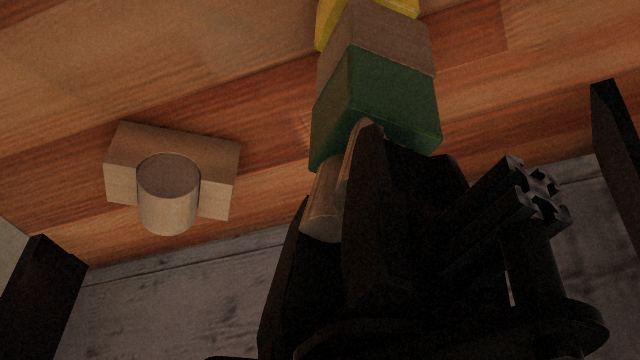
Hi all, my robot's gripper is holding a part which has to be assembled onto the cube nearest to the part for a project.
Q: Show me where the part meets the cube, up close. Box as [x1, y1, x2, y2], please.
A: [290, 40, 510, 260]
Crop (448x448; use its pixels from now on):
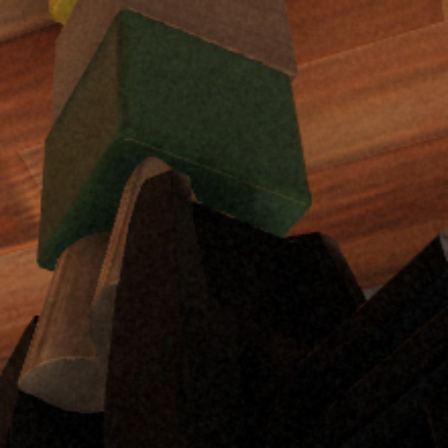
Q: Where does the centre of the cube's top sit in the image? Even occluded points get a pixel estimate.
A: (169, 238)
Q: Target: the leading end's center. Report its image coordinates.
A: (171, 255)
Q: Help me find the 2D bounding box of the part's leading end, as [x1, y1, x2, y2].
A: [52, 150, 301, 345]
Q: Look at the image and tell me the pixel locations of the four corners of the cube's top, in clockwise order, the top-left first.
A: (121, 131), (318, 204), (210, 327), (32, 270)
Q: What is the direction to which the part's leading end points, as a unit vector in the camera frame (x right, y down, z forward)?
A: [0.21, -0.66, 0.72]
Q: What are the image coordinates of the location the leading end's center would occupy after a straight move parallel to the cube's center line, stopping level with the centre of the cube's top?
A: (171, 236)
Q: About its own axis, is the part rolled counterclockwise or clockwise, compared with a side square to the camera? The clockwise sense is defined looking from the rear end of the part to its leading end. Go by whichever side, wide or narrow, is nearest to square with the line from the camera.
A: Clockwise
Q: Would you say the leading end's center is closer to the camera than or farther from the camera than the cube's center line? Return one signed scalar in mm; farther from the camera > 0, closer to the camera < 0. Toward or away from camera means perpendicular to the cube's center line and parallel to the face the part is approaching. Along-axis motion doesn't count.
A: 0
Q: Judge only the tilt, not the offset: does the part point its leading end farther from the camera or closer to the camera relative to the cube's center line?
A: Farther
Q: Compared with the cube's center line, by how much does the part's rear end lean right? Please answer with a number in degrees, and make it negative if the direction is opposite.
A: -9
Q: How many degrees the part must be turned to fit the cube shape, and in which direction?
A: 6° counterclockwise
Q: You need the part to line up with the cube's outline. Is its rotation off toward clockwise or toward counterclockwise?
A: It's off toward clockwise.
